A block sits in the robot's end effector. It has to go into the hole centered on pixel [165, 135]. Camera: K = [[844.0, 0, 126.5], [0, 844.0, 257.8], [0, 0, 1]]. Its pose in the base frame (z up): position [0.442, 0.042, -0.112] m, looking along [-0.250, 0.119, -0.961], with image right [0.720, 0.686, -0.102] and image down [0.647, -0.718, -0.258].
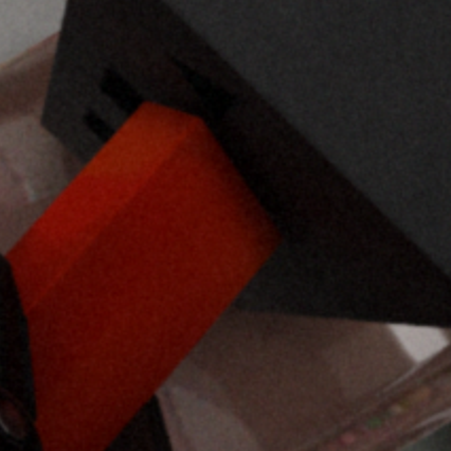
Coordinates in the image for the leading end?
(218, 169)
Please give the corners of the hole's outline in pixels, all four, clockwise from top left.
(107, 63), (239, 189), (216, 199), (97, 86)
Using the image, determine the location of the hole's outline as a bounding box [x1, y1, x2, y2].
[97, 63, 239, 199]
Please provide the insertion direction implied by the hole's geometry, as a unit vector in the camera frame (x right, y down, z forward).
[0.67, -0.73, 0.13]
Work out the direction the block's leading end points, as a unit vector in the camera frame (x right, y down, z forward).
[0.65, -0.74, 0.13]
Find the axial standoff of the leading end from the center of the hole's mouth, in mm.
2.3 mm
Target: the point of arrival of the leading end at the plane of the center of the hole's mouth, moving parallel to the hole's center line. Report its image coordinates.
(227, 159)
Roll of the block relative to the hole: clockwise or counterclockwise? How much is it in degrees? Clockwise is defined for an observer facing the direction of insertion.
clockwise, 33°
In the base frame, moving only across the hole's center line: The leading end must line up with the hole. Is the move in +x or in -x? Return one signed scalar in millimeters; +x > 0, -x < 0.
-14.1
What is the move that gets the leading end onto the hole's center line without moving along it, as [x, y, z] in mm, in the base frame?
[-14.1, -0.4, -11.6]
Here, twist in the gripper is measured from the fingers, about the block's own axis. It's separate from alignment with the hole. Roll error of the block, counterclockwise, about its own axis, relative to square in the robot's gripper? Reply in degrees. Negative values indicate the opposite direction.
-11
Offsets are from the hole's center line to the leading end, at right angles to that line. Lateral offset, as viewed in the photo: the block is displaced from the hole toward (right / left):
Right
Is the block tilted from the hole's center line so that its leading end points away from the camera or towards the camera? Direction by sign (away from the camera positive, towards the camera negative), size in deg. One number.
0
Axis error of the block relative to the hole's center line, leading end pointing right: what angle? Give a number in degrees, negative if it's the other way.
-1
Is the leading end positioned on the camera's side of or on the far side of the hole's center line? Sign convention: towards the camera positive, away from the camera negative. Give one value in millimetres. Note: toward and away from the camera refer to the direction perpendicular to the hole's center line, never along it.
15.1
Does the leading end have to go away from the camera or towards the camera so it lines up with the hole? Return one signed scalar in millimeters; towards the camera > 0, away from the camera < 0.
-15.1
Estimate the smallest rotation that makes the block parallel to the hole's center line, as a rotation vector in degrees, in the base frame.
[0, 0, -1]
